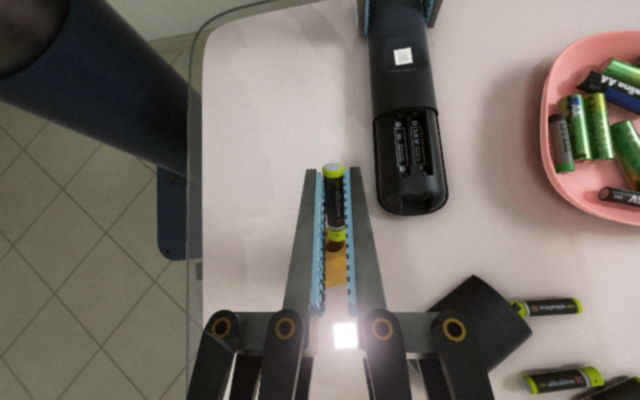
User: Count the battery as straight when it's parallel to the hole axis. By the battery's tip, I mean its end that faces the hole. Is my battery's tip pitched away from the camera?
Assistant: No.
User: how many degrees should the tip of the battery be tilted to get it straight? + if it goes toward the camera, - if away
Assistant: -10°
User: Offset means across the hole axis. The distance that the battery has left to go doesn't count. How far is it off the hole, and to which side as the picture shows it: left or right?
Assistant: 3.0 mm to the right
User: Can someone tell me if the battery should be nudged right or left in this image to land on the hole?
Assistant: It should be nudged left.
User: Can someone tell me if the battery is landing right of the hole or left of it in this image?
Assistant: It's landing right of it.
